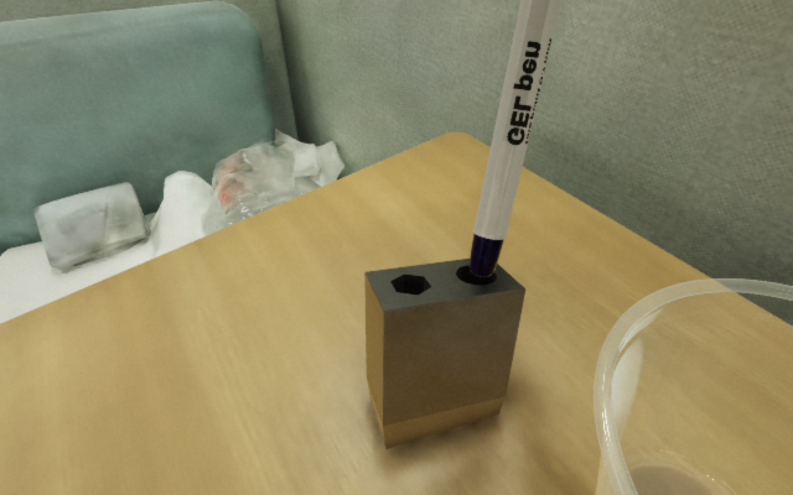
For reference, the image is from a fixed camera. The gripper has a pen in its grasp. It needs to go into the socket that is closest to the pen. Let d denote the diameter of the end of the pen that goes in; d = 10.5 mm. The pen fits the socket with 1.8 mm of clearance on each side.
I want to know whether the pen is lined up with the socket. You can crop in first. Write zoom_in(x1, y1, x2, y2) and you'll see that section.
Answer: zoom_in(390, 150, 550, 310)
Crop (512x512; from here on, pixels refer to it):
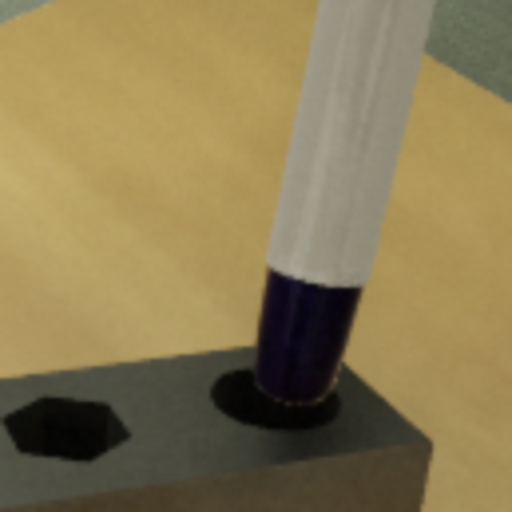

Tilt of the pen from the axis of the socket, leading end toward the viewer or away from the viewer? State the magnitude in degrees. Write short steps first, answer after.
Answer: If it were straight, the pen would be seen about 61° from end-on
It's seen about 69° from end-on
Its rear end leans 69 - 61 = 8° away from the viewer, so its leading end points toward the viewer
So: 8 deg toward

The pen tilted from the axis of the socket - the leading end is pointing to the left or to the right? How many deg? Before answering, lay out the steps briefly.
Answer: Leading end at (288, 398)
30 mm back along its center line: (351, 120)
If it were straight, that would be at (322, 125)
The difference has a component of 28.6 px to the right
At about 10.68 px/mm, that's 28.6 / 10.68 = 2.7 mm
Its rear end leans asin(2.7 / 30) = 5° that way, so its leading end points to the left
So: 5 deg left

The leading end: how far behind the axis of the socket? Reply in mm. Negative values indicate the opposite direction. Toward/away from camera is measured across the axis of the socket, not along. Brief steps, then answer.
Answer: Leading end at (288, 398), socket at (275, 397)
Gap along the axis ≈ 2.4 mm
Pushed straight in, it lands at (285, 418)
Its miss has a component of 18.6 px toward the viewer
Scale that way ≈ 4.53 px/mm
Offset = 18.6 / 4.53 = 4.1 mm
So: -4.1
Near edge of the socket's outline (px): (270, 430)
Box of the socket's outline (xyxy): [209, 367, 341, 431]
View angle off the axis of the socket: 61 deg
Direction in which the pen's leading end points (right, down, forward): [-0.14, 0.93, 0.34]
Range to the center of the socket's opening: 14.4 cm
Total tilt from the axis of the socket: 9 deg
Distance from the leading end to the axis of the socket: 4.3 mm
